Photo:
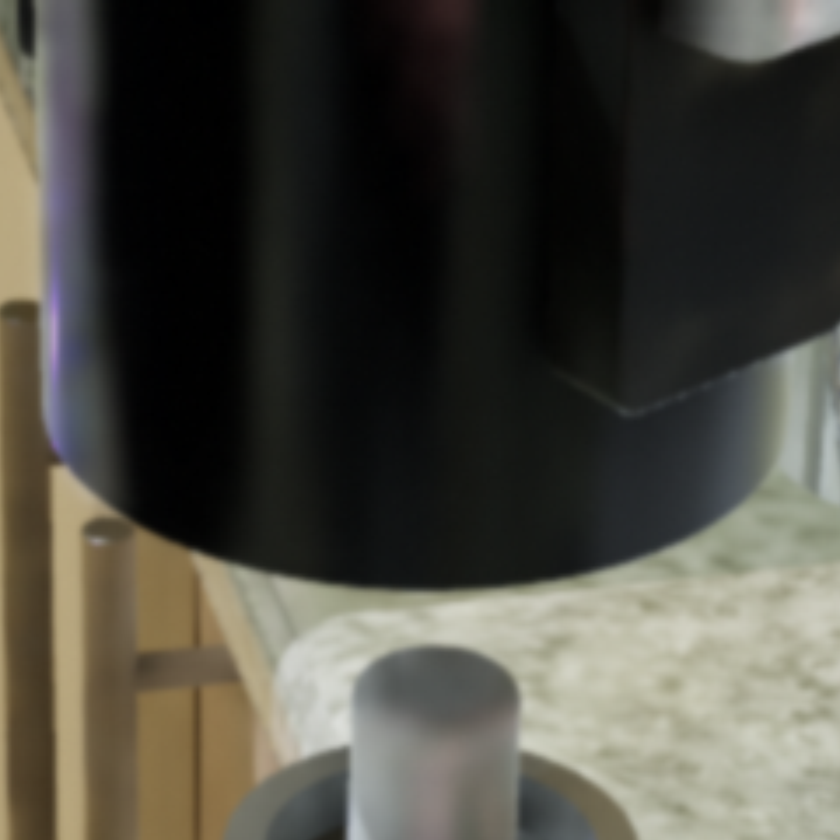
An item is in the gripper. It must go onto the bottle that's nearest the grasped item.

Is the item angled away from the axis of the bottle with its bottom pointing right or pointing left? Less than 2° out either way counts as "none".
none
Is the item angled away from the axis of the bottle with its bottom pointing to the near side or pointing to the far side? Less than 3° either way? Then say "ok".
ok
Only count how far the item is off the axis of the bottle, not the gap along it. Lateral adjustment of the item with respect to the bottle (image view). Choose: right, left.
Right
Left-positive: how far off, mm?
1.8 mm
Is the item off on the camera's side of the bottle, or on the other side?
the other side
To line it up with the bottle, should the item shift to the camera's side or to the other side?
the camera's side
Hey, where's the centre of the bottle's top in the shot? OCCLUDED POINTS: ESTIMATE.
[436, 680]
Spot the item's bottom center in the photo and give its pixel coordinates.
[417, 401]
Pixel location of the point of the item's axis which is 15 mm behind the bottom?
[421, 207]
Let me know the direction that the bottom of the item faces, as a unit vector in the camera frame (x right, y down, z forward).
[-0.05, 0.85, 0.53]
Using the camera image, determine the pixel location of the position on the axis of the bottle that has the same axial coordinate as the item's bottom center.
[442, 435]
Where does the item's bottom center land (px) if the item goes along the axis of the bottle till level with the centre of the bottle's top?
[411, 645]
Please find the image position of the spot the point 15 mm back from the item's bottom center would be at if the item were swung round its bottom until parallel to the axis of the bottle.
[422, 206]
